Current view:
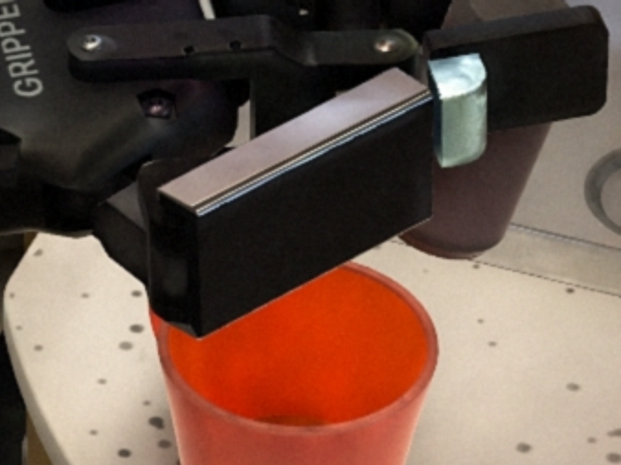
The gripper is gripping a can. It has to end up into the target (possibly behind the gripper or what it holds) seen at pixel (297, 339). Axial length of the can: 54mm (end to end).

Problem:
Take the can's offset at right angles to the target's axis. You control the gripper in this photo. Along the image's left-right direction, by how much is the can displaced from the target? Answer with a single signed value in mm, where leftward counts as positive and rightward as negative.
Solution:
-26.7 mm
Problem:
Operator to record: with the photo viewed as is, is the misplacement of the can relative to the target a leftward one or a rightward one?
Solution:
Rightward
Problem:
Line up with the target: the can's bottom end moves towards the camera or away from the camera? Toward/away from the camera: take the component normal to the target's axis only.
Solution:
towards
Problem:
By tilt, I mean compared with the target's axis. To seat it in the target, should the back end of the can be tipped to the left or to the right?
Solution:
left
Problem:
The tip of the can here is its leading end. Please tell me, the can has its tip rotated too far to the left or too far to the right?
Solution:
Too far to the left.
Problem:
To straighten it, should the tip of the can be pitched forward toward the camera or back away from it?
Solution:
The tip should be pitched back away from the camera.
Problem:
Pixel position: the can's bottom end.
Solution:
(435, 223)
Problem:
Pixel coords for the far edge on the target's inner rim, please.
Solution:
(304, 258)
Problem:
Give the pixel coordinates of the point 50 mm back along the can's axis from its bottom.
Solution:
(517, 26)
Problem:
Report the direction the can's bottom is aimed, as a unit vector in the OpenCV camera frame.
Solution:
[-0.27, 0.75, 0.60]
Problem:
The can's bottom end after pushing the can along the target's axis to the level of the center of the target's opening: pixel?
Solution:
(429, 309)
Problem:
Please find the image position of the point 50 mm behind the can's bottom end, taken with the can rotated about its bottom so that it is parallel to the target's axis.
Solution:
(451, 25)
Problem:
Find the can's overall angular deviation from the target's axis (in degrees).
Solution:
16 degrees
